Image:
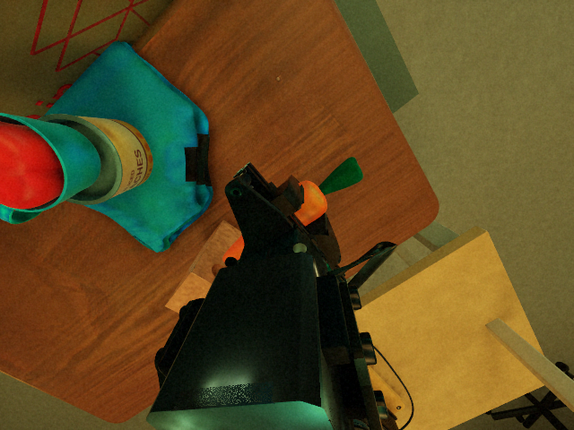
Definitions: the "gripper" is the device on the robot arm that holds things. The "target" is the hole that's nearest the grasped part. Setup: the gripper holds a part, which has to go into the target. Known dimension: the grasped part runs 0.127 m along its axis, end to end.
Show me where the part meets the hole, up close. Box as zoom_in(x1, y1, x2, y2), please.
zoom_in(180, 220, 280, 320)
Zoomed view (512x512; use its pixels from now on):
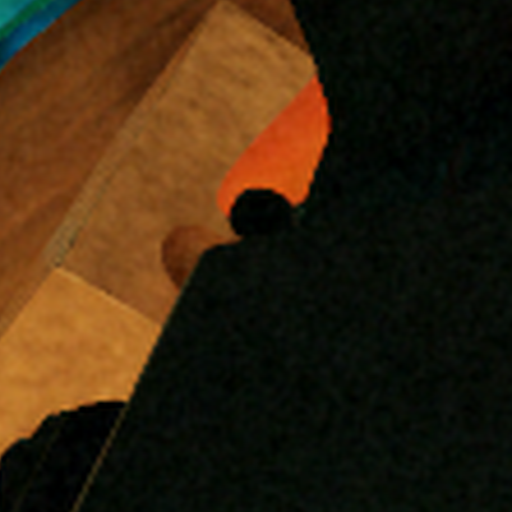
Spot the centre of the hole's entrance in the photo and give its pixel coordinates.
[215, 270]
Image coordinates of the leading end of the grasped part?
[223, 208]
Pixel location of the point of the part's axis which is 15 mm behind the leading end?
[295, 157]
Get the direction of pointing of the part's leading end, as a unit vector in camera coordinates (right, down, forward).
[-0.80, 0.57, 0.20]
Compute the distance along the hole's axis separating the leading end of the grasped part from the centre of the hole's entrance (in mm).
8
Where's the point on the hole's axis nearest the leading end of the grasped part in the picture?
[243, 235]
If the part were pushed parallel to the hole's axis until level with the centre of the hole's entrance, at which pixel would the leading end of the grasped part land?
[195, 243]
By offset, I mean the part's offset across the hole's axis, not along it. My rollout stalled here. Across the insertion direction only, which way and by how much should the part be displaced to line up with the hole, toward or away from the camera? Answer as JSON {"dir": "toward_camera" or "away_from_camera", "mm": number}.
{"dir": "toward_camera", "mm": 2}
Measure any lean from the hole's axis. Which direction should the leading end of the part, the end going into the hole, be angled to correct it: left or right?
right
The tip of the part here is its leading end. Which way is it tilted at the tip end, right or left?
left
